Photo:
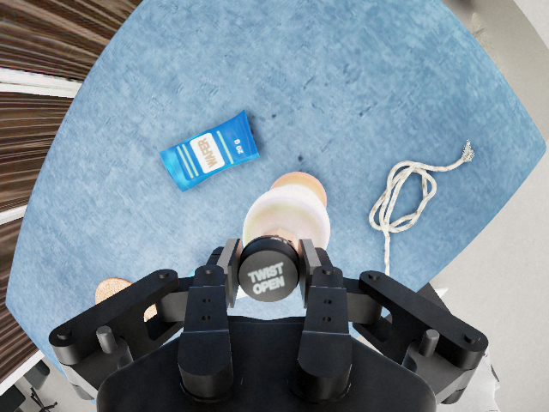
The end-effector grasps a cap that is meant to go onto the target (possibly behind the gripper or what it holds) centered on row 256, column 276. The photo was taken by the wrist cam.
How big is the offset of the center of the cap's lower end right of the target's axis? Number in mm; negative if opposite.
-2.2
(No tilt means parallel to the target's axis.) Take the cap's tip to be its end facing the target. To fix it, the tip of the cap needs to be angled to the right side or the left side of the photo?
It needs to be angled to the right side.
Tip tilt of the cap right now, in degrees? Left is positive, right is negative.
+7.3°
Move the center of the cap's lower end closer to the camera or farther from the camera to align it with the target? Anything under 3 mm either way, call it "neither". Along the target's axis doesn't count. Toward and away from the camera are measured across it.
neither
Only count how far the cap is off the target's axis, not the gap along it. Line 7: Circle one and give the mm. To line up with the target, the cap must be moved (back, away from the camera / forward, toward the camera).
Back, away from the camera, 1.6 mm
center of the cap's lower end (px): (269, 263)
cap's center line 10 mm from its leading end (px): (269, 271)
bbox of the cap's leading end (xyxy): [239, 235, 299, 288]
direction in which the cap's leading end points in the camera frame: [0.00, -0.24, 0.97]
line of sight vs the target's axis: 24.2°
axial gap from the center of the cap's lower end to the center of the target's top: 15.3 mm
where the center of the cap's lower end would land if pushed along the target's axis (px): (273, 252)
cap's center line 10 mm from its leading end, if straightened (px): (266, 271)
